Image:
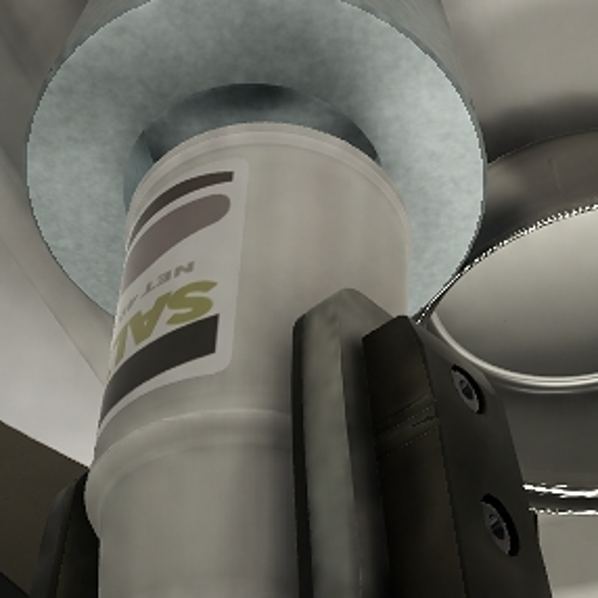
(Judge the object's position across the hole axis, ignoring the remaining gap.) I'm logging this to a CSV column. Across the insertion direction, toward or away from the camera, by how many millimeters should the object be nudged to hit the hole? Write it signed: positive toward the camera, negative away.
-3
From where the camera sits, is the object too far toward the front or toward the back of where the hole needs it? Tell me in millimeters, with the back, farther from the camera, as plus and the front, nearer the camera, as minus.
-3 mm
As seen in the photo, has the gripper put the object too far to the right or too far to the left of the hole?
It has put it too far to the right.
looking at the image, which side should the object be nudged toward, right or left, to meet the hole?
left
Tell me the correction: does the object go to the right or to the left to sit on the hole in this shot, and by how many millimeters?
To the left, 3 millimeters
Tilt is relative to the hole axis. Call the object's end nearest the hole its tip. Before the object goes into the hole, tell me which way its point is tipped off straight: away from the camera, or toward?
Toward
